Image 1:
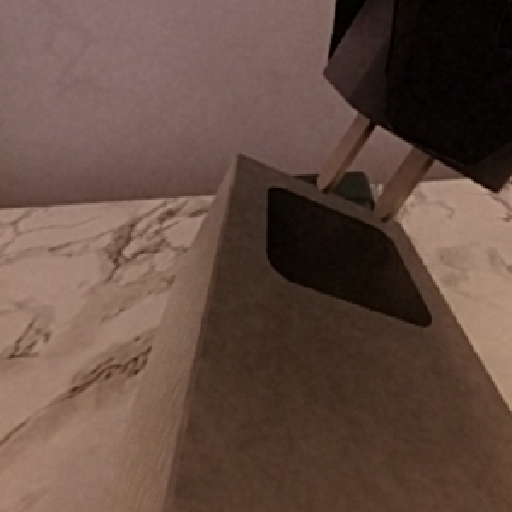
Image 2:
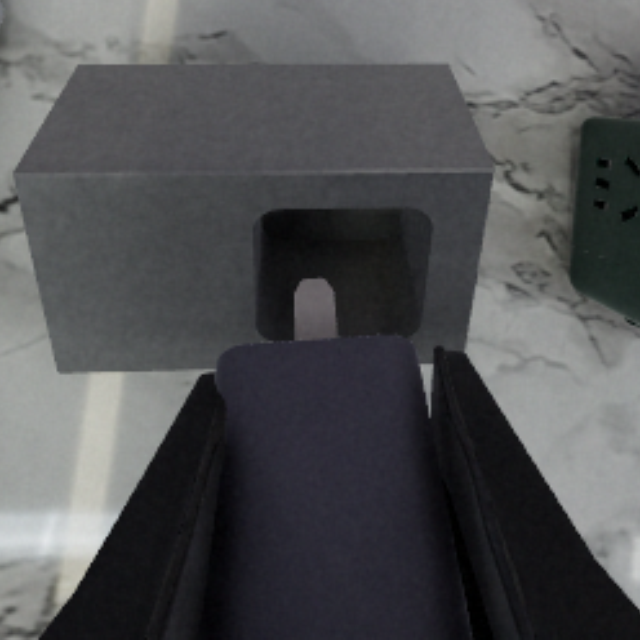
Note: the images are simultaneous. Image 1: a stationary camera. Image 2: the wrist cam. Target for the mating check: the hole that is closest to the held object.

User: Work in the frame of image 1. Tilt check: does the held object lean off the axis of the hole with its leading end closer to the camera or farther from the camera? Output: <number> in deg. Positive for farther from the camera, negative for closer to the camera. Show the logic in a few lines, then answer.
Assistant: If it were straight, the held object would be seen about 70° from end-on
It's seen about 73° from end-on
Its back end leans 73 - 70 = 3° farther from the camera, so its leading end points closer to the camera
Answer: -3
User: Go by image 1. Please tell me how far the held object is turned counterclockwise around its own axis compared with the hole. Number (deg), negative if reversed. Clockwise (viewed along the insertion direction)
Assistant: 3
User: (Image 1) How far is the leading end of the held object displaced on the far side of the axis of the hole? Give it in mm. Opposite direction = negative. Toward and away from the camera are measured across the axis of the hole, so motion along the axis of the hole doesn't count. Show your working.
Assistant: Image 1: leading end at (350, 203), hole at (342, 247)
Image 2: leading end at (314, 306), hole at (341, 278)
Let g be the gap along the axis, d the offset away from image 1's camera, and s the offset to the right in image 1
s ≈ -3.1 mm
In image 1 it looks 7.2 mm out along the axis: 0.9 g + 0.43 d + 0.01 s = 7.2
In image 2 it looks -4.8 mm across the axis (right is positive): 0.86 d - 0.52 s = -4.8
Solving: g = 11.6 mm, d = -7.5 mm
Answer: -7.5
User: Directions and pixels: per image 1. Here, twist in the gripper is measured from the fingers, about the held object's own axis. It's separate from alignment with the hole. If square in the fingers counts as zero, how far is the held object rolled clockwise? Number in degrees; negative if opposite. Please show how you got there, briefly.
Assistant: Across its leading end, its midline runs from (317, 187) to (381, 218)
Square in the fingers, that would run from (317, 187) to (382, 218)
So it's rolled about 1° counterclockwise
Answer: -1
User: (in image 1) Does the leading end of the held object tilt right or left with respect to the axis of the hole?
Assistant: left
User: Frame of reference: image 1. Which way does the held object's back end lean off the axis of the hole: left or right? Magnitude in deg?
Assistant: 3 degrees right
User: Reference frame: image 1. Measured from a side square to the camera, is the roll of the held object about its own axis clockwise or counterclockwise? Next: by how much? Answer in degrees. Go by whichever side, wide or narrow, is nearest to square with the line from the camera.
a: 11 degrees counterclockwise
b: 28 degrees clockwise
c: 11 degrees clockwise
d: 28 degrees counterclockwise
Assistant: d
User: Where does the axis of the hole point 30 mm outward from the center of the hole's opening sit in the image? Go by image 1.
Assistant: (422, 120)
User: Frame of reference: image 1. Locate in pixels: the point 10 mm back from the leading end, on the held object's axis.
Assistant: (382, 157)
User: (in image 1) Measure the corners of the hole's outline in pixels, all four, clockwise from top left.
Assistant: (267, 181), (388, 232), (440, 333), (266, 273)
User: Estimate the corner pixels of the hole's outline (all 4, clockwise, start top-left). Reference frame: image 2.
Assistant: (251, 209), (435, 207), (419, 339), (256, 343)
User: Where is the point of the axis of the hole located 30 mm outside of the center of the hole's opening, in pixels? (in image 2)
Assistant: (355, 439)
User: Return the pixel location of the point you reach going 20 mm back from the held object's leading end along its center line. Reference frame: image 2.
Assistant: (320, 429)
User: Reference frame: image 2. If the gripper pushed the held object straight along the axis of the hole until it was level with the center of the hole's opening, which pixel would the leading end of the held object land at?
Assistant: (312, 255)
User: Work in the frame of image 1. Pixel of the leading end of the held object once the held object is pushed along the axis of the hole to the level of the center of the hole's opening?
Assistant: (320, 254)
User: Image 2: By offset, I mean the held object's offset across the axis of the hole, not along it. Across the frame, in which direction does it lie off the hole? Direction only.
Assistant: left
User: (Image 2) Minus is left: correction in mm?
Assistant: 5.0 mm
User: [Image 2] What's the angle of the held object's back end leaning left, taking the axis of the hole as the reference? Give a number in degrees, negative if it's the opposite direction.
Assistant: 0
